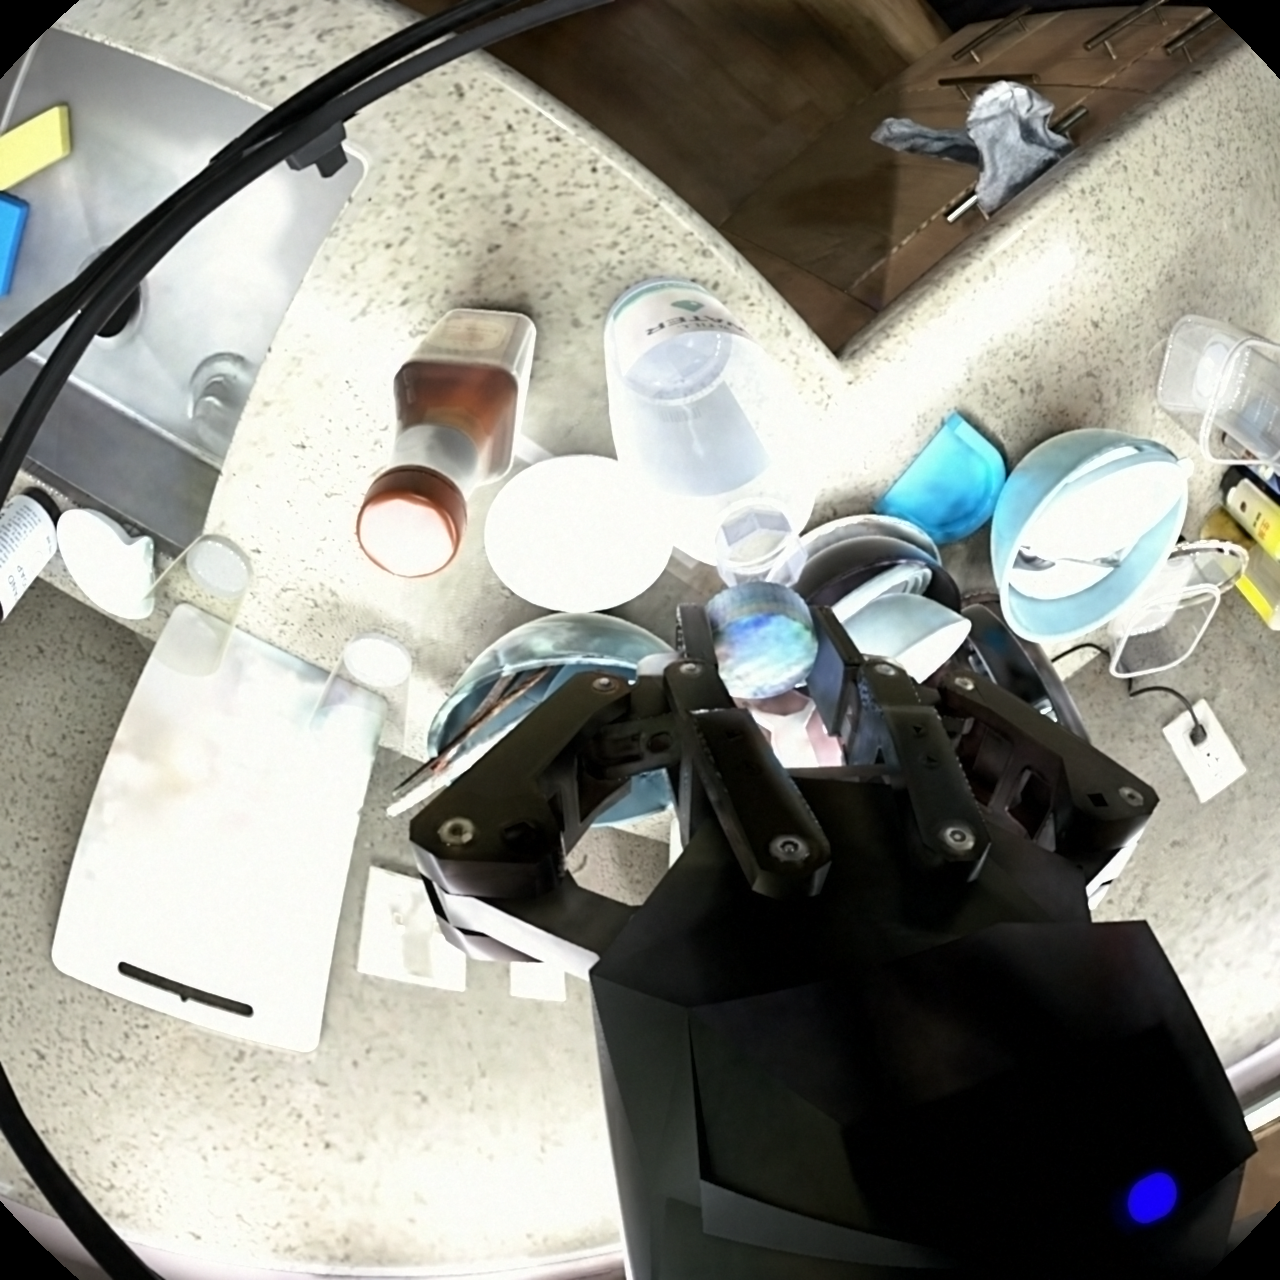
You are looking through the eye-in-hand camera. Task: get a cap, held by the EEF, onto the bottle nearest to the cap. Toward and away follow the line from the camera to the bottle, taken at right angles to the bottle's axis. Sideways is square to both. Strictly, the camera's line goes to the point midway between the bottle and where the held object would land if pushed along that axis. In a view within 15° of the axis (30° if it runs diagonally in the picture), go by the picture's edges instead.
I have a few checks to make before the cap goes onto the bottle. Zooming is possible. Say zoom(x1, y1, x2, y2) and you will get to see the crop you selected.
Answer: zoom(630, 450, 870, 690)
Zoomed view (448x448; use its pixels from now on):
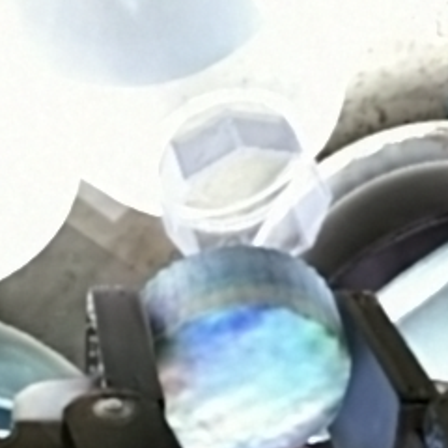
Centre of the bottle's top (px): [250, 214]
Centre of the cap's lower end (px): [231, 328]
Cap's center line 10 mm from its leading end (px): [240, 372]
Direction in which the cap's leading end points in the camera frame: [0.01, -0.66, 0.75]
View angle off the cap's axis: 41°
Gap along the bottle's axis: 16.7 mm
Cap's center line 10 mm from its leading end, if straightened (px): [246, 375]
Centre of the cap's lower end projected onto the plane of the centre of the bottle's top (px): [209, 259]
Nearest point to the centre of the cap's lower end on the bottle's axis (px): [276, 283]

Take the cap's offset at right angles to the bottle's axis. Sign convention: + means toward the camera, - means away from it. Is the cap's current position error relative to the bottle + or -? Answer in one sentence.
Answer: The error is -.

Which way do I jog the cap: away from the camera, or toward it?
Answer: toward

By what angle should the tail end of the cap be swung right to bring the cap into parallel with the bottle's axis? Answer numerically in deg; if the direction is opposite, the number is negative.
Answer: +4

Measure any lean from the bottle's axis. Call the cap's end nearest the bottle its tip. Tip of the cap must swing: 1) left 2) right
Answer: 1

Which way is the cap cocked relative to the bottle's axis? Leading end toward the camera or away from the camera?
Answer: Away
